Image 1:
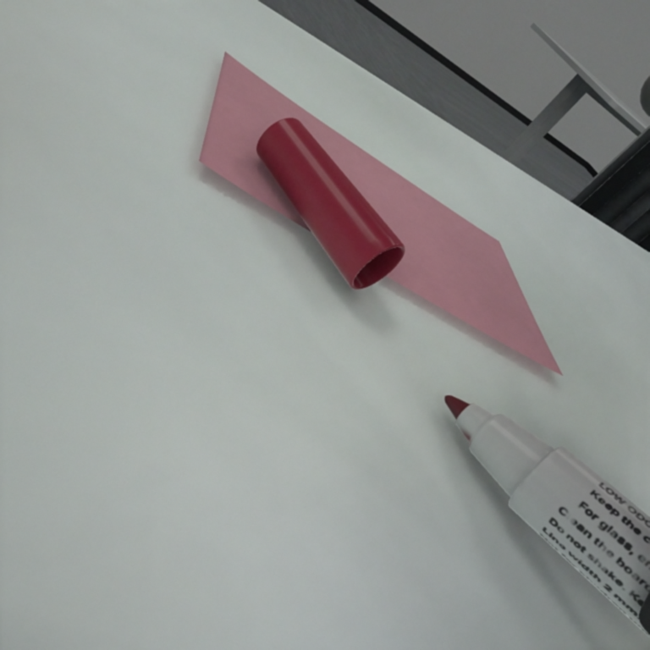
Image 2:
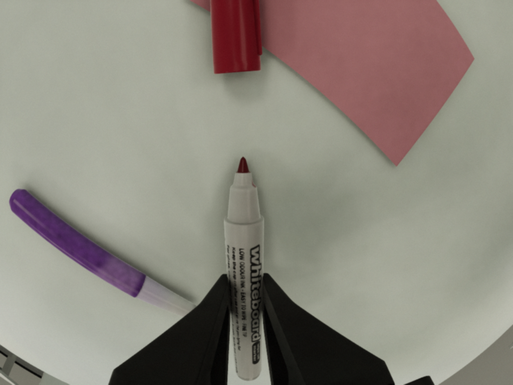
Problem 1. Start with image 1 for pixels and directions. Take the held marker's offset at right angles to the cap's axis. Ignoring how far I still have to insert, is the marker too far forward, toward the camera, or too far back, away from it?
It's too far back.

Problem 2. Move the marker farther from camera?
No

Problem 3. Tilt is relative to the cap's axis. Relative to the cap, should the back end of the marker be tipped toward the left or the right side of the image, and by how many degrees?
Toward the left side, 12 degrees

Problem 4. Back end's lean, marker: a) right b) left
a

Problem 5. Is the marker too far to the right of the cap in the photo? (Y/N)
N

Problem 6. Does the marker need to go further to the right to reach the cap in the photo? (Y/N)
Y

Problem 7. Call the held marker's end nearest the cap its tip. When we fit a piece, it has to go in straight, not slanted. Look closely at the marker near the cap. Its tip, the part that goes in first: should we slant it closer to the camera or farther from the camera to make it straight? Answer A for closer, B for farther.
A

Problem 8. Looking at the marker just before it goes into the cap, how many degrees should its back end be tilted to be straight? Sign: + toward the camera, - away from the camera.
-10°

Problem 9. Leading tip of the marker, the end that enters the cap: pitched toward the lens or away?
Away
